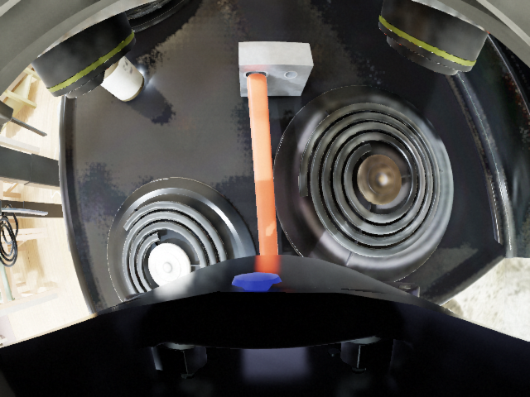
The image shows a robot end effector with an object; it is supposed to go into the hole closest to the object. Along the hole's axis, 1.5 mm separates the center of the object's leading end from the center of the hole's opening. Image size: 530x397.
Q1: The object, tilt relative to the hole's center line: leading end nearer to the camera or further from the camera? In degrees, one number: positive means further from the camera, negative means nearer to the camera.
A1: 1

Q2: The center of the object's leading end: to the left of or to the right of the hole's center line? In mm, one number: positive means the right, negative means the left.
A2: 0.1

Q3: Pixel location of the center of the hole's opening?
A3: (256, 74)

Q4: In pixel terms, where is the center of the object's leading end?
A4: (256, 74)

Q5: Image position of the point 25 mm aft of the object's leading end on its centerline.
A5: (257, 98)

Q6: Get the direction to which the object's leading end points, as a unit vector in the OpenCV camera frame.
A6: [-0.07, -0.99, 0.09]

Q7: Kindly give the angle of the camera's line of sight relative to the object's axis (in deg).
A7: 54

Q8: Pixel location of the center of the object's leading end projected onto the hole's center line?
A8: (256, 76)

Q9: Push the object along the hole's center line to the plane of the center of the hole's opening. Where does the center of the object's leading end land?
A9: (256, 73)

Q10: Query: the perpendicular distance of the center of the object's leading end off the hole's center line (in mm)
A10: 2.0
